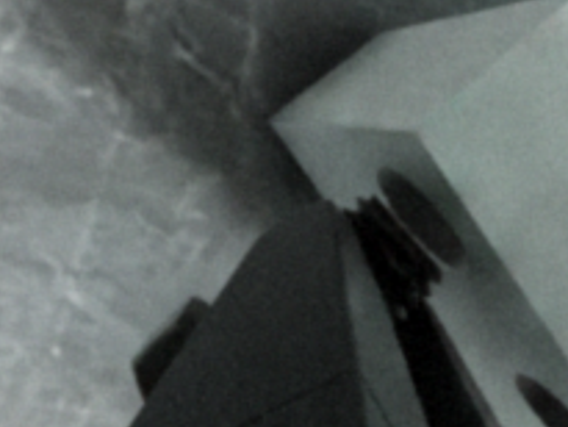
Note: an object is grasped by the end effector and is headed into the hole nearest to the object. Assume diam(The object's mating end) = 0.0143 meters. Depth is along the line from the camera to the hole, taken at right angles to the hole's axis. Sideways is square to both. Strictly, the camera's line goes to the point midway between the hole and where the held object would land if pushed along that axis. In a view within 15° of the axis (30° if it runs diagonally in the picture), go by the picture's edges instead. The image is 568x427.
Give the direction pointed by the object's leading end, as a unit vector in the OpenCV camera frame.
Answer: [0.75, -0.66, 0.04]

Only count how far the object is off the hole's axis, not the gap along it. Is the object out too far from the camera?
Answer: No

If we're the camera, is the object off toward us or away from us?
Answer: toward us

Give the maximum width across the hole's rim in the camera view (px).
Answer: 133 px

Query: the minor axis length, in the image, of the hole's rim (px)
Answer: 35 px

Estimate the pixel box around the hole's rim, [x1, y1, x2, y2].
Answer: [376, 167, 468, 270]

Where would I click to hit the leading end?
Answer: [409, 233]

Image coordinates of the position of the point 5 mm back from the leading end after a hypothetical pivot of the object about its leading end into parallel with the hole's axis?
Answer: [378, 260]

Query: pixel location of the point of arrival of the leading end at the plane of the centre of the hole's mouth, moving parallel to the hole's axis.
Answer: [426, 217]

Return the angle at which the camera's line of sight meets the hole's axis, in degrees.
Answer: 74°

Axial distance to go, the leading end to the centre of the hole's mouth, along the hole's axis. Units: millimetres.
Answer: 2.8 mm

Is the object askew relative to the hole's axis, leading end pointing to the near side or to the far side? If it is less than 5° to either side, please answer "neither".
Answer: Near side

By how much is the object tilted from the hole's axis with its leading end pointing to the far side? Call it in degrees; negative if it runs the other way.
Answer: -15

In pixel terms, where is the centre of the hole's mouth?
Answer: [420, 218]

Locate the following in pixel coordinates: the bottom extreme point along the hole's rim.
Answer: [465, 269]
